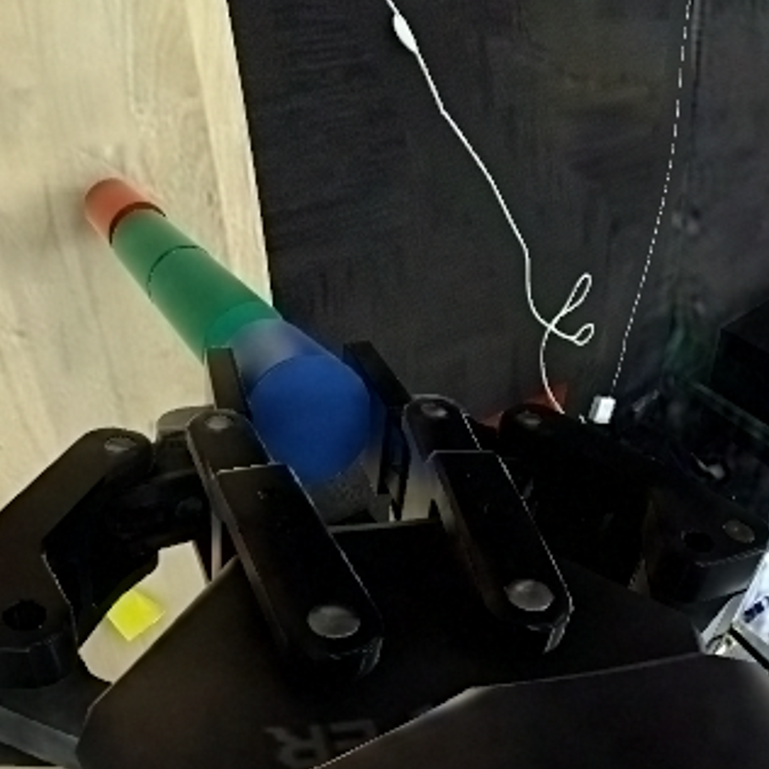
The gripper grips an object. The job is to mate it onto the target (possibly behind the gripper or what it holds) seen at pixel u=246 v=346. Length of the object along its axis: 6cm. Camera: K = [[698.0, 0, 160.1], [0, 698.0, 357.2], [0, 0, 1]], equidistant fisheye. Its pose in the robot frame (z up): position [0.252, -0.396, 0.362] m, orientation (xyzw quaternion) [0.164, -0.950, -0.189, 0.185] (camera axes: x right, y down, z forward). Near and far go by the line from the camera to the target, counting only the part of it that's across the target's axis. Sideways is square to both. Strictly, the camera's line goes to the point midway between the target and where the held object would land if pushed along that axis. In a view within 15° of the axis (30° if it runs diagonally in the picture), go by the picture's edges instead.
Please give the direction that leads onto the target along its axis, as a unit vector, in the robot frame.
[0.00, 0.00, -1.00]

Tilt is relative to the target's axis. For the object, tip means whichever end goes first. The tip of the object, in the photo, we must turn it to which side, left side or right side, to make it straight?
left

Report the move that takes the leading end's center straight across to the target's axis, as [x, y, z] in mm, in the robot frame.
[0.5, 0.0, 0.0]

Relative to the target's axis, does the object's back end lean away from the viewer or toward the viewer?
Toward

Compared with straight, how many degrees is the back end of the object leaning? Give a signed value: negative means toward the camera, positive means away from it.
-23°

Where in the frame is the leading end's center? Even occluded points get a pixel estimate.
(267, 367)

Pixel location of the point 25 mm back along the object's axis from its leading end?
(281, 386)

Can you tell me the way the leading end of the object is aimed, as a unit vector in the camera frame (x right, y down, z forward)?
[0.00, -0.18, 0.98]

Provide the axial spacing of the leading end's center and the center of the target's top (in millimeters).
15 mm

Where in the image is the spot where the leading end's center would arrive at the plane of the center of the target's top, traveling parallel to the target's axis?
(247, 346)
